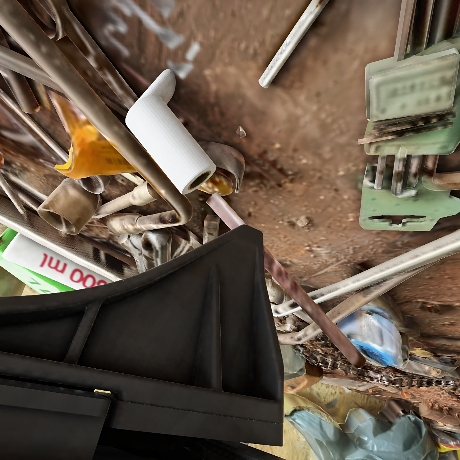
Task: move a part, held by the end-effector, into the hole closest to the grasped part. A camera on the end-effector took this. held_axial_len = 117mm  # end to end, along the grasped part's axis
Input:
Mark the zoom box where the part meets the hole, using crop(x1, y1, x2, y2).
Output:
crop(150, 160, 250, 260)
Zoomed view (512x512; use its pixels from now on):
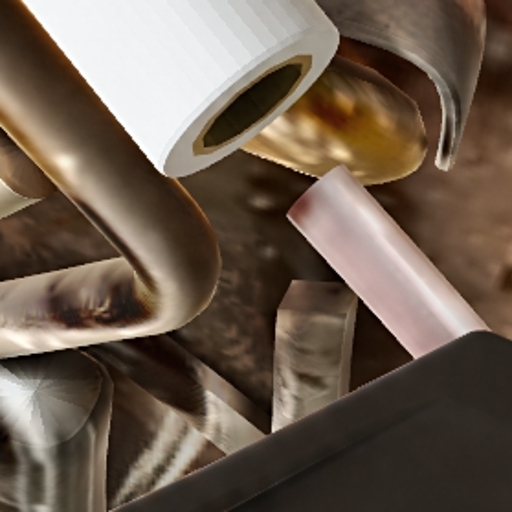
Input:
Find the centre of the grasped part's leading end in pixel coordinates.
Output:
(314, 190)
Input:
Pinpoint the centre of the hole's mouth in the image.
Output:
(252, 105)
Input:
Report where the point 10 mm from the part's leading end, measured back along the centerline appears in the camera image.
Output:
(379, 262)
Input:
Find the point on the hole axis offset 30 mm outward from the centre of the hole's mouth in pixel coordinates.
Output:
(438, 337)
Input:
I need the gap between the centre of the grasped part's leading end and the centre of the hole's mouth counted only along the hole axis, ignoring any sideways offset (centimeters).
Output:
1.01
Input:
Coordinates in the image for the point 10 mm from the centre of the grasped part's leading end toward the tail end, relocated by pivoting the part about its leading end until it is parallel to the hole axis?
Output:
(375, 266)
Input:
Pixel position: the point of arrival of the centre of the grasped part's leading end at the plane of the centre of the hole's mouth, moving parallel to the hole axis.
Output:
(253, 114)
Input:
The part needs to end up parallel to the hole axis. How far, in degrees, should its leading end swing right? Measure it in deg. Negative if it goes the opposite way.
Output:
3
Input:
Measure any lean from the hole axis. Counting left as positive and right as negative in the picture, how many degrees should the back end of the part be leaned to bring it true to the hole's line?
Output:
3°
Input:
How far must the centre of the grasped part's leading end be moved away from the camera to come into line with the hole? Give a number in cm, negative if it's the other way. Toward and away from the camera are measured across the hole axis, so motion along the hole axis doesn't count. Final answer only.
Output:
-0.31
